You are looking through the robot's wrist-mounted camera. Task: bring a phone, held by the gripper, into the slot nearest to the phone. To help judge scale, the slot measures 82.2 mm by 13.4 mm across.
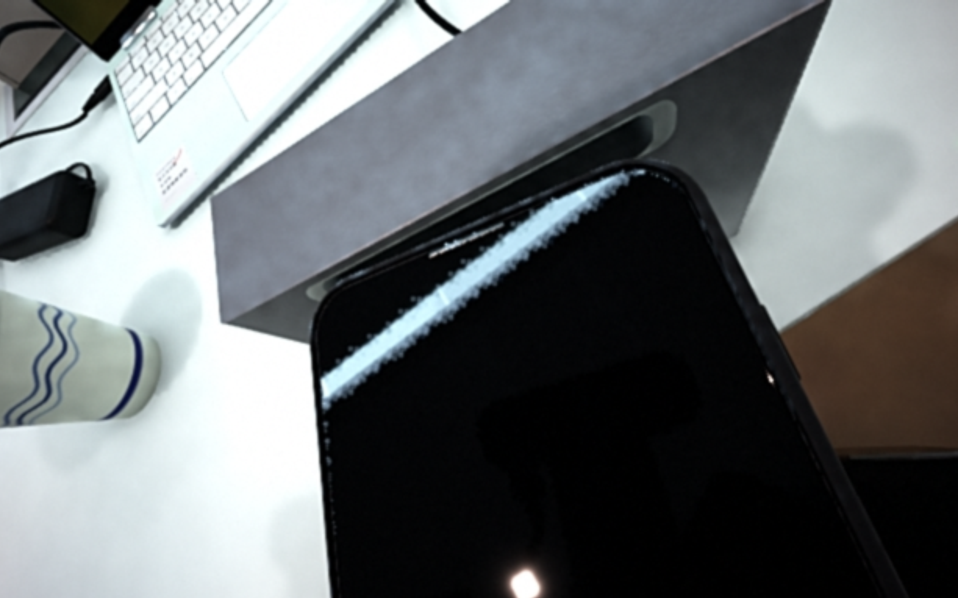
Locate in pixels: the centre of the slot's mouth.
(474, 221)
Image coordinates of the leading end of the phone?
(470, 232)
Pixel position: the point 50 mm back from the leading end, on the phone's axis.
(535, 492)
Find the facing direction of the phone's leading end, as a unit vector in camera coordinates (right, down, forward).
[-0.21, -0.91, 0.37]
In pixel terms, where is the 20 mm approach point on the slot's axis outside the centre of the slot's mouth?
(501, 297)
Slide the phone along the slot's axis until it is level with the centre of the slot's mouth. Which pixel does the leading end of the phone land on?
(459, 202)
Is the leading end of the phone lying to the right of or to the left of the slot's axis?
Left
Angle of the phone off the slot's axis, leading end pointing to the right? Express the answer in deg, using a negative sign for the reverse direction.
4
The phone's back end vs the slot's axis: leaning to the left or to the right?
Left
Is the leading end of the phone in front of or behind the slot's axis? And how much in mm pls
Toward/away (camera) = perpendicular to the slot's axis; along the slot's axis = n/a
In front, 8.8 mm
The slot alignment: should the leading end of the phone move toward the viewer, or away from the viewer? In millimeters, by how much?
Away, 8.8 mm
